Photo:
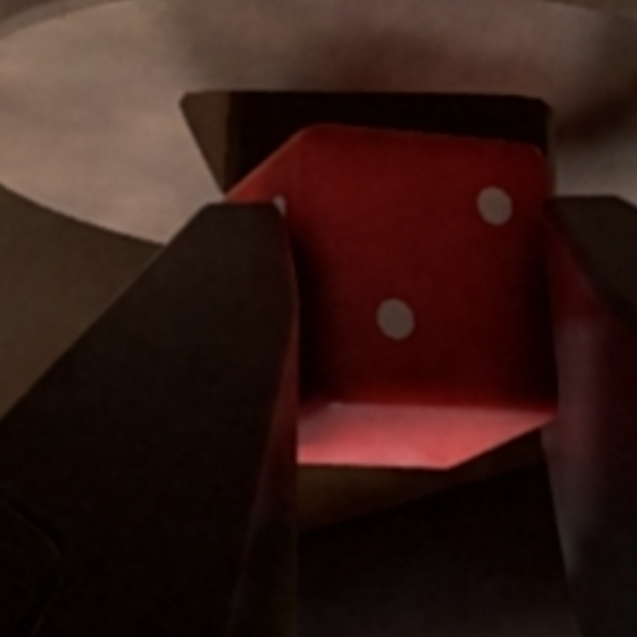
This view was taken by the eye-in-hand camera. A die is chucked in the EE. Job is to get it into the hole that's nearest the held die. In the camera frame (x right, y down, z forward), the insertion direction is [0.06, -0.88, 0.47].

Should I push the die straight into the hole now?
Not yet. Tilt the die's back end 6° left, pivoting on its leading end. Turn it 29° counterclockwise, as seen from its back end. Then slide it straight in.
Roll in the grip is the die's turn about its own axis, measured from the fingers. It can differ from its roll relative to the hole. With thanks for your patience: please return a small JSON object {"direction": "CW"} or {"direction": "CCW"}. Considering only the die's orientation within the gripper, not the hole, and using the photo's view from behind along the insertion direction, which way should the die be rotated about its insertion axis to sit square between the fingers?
{"direction": "CCW"}
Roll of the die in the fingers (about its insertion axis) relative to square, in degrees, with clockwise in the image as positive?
20°
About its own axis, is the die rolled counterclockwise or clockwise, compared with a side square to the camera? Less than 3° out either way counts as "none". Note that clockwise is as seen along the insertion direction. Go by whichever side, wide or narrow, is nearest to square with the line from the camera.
Clockwise
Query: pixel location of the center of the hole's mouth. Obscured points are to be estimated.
[375, 154]
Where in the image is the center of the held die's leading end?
[375, 168]
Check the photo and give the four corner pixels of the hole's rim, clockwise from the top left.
[169, 89], [554, 93], [557, 211], [226, 204]
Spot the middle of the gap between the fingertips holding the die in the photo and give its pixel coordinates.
[381, 299]
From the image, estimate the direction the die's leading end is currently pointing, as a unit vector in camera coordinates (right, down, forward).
[-0.04, -0.87, 0.48]
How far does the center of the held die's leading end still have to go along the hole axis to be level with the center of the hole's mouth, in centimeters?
0.09 cm
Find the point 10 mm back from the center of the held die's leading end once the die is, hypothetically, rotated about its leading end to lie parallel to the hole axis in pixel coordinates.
[368, 358]
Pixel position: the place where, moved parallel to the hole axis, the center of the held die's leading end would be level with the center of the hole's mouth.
[376, 151]
